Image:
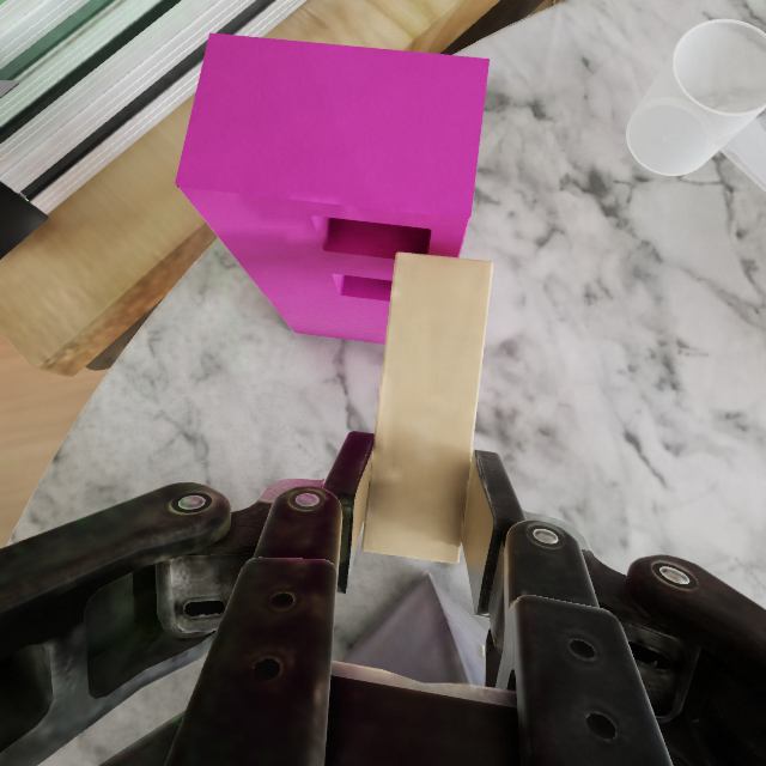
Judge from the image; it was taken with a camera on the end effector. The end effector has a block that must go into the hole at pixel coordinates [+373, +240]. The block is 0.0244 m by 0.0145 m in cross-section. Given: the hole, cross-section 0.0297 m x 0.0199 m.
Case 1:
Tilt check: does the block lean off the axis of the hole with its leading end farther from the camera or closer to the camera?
Closer
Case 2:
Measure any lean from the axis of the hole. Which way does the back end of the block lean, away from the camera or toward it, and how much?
Away from the camera, 9 degrees.
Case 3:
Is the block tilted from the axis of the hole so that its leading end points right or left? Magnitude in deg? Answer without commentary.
Left, 1°
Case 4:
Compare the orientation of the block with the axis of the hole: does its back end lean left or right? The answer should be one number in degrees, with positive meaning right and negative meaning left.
1
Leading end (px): [442, 263]
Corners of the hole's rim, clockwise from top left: [310, 215], [431, 229], [427, 263], [323, 251]
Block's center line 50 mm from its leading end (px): [420, 453]
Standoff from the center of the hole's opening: 4 mm
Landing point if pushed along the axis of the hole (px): [444, 251]
